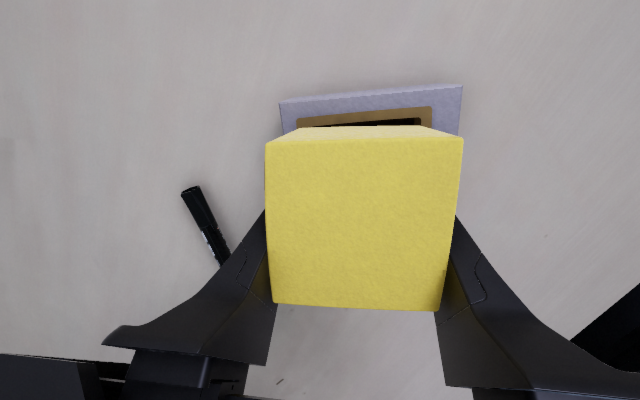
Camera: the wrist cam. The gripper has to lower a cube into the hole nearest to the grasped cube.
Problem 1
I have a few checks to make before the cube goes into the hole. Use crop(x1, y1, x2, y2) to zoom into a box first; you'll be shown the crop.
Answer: crop(260, 30, 480, 250)
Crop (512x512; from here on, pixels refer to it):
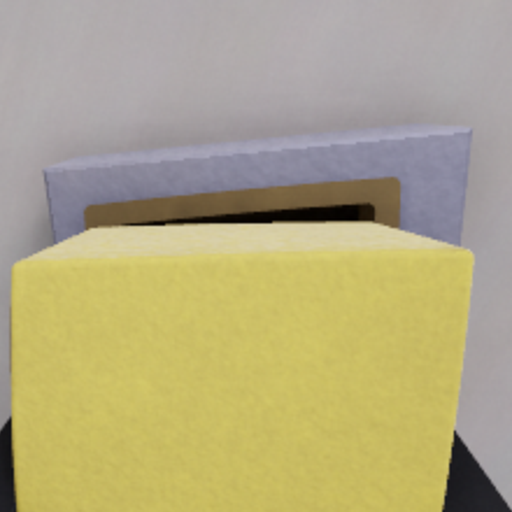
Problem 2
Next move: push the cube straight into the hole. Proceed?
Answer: No. Swing the cube's rear end 5° further from the camera, pivoting on its leading end. Twist it 3° anticlockwise, as seen from its rear end. Shift the cube 3.9 mm to the right and 0.9 mm further from the camera. Then guide it straight in.
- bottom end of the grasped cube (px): (224, 361)
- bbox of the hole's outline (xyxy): [101, 201, 377, 452]
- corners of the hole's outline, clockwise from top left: (101, 224), (377, 201), (364, 445), (128, 452)
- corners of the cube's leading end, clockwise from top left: (83, 226), (379, 220), (354, 486), (96, 478)
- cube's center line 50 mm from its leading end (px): (224, 451)
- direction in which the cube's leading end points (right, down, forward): [0.13, -0.33, 0.94]
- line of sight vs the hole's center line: 19°
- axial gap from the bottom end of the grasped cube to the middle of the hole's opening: 16.7 mm
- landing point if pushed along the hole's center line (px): (223, 338)
